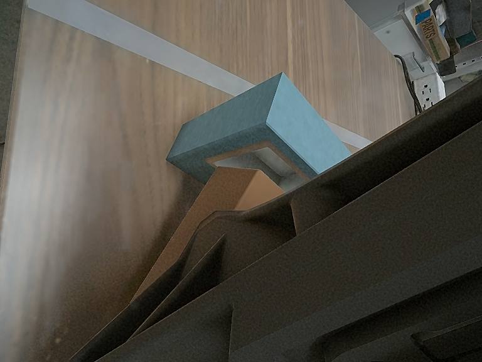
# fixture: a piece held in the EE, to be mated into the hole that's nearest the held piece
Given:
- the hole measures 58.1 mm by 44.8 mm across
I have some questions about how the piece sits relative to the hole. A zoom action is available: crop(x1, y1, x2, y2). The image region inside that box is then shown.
crop(170, 60, 390, 280)
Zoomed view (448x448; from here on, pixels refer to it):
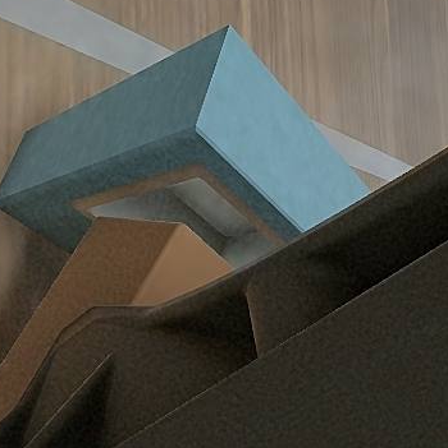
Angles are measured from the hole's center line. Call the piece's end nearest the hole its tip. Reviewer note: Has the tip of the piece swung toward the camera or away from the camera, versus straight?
The tip has swung 8° toward the camera.
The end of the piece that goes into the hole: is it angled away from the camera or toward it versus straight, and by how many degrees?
Toward the camera, 8°
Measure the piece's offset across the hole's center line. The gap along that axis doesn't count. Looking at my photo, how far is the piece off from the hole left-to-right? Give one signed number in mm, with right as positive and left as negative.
+0.7 mm
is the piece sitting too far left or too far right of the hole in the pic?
too far right
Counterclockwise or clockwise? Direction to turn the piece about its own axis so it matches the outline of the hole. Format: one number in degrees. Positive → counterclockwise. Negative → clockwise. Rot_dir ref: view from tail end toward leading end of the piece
-2
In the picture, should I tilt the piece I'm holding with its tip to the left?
Yes
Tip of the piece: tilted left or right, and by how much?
Right by 13°
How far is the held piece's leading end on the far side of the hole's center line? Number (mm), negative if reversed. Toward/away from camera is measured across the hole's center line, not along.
-5.7
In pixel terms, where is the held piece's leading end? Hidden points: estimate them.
(200, 272)
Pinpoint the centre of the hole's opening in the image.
(205, 249)
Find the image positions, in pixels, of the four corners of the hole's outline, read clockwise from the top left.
(85, 209), (199, 176), (326, 289), (208, 297)
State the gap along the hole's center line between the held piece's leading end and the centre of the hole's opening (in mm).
10.0
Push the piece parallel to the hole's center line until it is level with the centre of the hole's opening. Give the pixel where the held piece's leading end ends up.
(209, 241)
